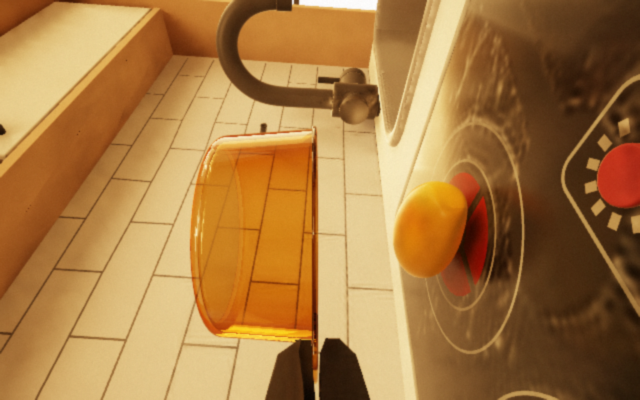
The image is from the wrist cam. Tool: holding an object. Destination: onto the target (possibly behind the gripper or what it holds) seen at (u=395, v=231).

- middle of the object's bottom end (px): (316, 233)
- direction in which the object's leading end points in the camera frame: [1.00, 0.00, 0.02]
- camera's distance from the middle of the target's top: 14.7 cm
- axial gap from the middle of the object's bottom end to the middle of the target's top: 0.0326 m
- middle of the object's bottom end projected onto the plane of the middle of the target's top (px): (396, 238)
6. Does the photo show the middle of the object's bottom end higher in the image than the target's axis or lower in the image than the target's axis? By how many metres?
lower, 0.0029 m
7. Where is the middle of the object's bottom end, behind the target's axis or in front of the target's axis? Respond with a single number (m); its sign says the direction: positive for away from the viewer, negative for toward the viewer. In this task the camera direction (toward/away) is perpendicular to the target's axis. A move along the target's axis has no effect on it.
-0.0019
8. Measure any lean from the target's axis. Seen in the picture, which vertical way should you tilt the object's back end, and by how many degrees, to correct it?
Up, 4°
